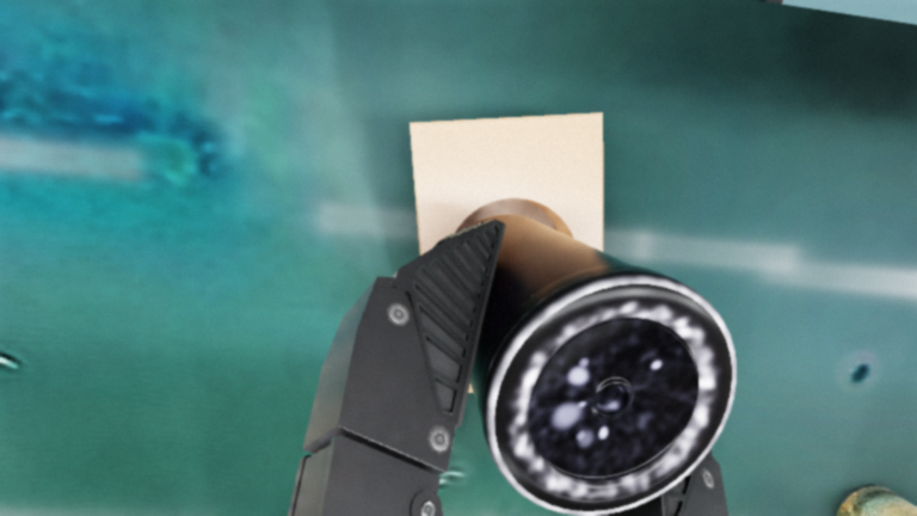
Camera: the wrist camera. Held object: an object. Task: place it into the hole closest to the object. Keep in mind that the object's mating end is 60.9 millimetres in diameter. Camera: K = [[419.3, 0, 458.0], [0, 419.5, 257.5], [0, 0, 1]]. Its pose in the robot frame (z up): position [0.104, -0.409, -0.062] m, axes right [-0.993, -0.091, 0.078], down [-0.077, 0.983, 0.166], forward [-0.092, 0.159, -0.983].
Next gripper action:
Swing the object's rear end 5° left and 5° toward the top of the picture, pivoting on its leading end. Shift the object 5 mm right and 6 mm toward the top of the picture. Then slide it straight in.
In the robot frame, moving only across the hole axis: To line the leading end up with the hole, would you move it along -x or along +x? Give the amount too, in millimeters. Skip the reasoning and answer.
5 mm -x
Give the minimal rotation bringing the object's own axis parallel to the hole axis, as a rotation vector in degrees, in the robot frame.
[4, 6, 0]
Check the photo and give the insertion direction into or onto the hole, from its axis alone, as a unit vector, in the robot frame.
[0.00, 0.00, -1.00]
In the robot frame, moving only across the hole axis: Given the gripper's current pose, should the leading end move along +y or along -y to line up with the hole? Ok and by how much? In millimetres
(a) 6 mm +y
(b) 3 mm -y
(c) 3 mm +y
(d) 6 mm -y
d
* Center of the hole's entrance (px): x=512, y=265
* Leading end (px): x=503, y=280
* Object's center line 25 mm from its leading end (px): x=520, y=298
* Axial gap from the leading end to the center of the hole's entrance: 5 mm
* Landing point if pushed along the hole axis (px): x=501, y=277
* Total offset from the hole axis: 8 mm
